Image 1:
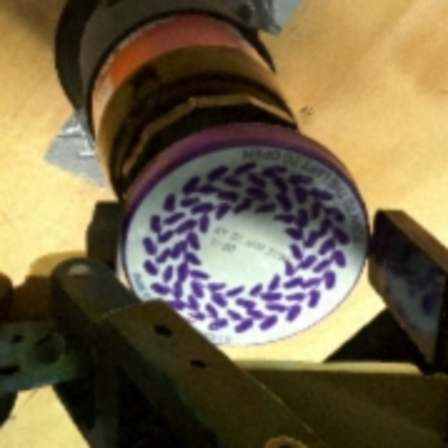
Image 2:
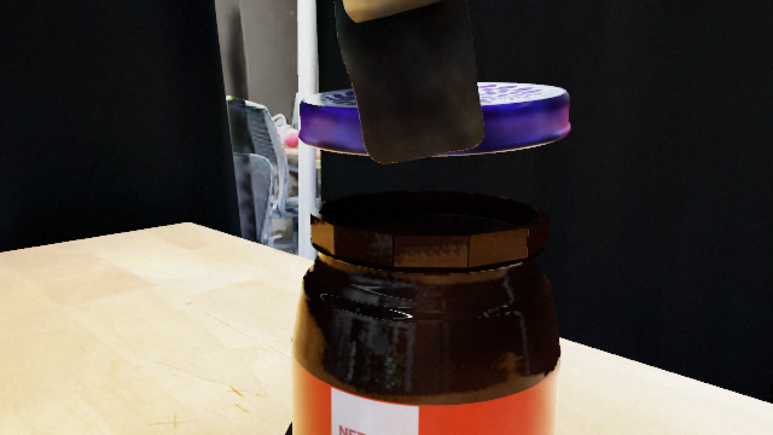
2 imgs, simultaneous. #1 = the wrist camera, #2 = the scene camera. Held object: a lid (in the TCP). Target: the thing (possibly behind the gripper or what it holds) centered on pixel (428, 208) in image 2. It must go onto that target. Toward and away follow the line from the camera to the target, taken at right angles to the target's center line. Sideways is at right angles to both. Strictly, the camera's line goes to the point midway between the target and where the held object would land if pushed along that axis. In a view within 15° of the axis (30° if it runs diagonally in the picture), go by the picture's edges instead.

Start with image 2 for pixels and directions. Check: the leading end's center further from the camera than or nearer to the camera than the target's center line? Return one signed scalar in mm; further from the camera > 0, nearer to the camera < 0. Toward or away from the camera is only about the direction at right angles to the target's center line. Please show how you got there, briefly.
Image 2: leading end at [431, 130], target at [428, 208]
Image 1: leading end at [239, 233], target at [221, 193]
Let g be the gap along the axis, d the offset away from image 2's camera, and s the offset to the right in image 2
s ≈ 0.5 mm
In image 2 it looks 19.7 mm out along the axis: 0.98 g + 0.19 d = 19.7
In image 1 it looks 0.1 mm across the axis (right is positive): 0.92 d - 0.39 s = 0.1
Solving: g = 20.0 mm, d = 0.3 mm
=> 0.3

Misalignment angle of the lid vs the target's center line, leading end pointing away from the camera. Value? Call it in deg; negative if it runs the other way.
6

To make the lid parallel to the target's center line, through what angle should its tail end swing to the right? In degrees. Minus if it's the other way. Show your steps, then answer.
Leading end at [431, 130]
10 mm back along its center line: [431, 90]
If it were straight, that would be at [432, 89]
The difference has a component of 1.3 px to the left
At about 4.04 px/mm, that's 1.3 / 4.04 = 0.3 mm
Its tail end leans asin(0.3 / 10) = 2° that way, so its leading end points to the right
=> 2
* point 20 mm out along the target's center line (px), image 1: [238, 232]
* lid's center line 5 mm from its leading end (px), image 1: [242, 244]
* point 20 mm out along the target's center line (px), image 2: [429, 130]
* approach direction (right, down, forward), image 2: [0.00, 0.98, 0.21]
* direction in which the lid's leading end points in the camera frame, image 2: [0.04, 0.95, 0.30]
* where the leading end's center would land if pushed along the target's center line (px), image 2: [430, 208]
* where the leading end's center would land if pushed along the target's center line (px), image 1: [222, 194]
